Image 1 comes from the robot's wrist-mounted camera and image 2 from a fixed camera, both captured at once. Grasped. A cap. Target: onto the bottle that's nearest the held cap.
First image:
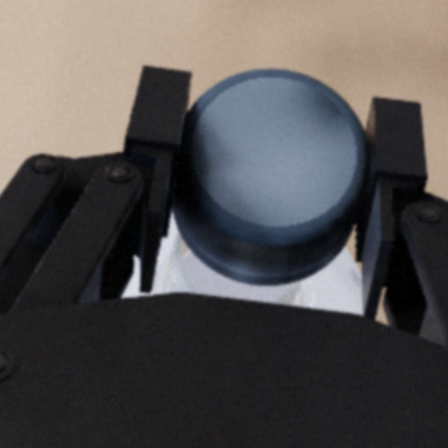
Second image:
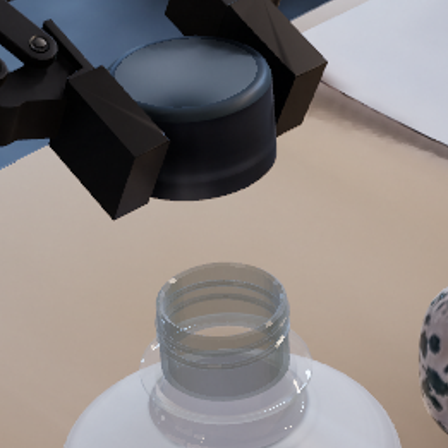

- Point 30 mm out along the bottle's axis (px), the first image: (257, 179)
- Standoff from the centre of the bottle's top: 0.031 m
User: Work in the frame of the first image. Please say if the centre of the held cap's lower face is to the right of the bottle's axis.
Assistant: Yes
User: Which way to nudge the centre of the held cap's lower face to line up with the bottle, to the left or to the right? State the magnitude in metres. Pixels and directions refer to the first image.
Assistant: 0.002 m left
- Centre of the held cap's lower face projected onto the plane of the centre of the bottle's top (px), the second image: (202, 294)
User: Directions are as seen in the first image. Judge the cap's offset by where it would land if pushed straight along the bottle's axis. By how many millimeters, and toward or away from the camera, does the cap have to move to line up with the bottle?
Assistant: 3 mm away from the camera.
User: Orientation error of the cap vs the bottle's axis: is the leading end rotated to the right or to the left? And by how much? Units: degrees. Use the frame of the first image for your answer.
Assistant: 1° right
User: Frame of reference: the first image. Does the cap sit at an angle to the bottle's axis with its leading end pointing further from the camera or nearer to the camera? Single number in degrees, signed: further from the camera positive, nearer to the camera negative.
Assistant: 2
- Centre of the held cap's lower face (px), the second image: (191, 157)
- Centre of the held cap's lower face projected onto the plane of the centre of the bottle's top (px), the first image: (246, 270)
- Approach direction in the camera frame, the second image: [0.10, 0.83, 0.55]
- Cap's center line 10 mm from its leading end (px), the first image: (270, 171)
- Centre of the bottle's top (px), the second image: (220, 298)
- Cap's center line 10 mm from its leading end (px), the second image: (188, 109)
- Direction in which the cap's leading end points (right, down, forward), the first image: [-0.12, 0.54, 0.83]
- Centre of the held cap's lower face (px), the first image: (265, 197)
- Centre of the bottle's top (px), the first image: (239, 252)
